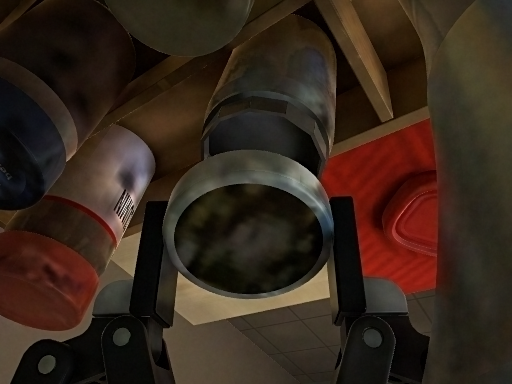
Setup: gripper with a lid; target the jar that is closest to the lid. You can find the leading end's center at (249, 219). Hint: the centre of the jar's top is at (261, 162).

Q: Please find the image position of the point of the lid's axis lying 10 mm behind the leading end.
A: (249, 240)
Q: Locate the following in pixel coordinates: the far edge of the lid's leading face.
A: (238, 274)
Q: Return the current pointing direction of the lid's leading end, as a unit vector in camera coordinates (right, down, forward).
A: [0.00, -0.60, 0.80]
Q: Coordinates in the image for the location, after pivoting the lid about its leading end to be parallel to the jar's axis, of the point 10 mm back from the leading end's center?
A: (244, 242)
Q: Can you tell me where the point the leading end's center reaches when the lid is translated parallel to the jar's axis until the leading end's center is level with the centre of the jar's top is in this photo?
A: (261, 163)
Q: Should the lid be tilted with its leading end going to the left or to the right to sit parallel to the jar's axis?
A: right
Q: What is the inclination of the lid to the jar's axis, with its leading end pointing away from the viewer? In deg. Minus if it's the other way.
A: 9
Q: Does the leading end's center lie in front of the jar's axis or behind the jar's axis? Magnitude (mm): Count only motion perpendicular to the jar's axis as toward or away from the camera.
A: 0.2 mm behind
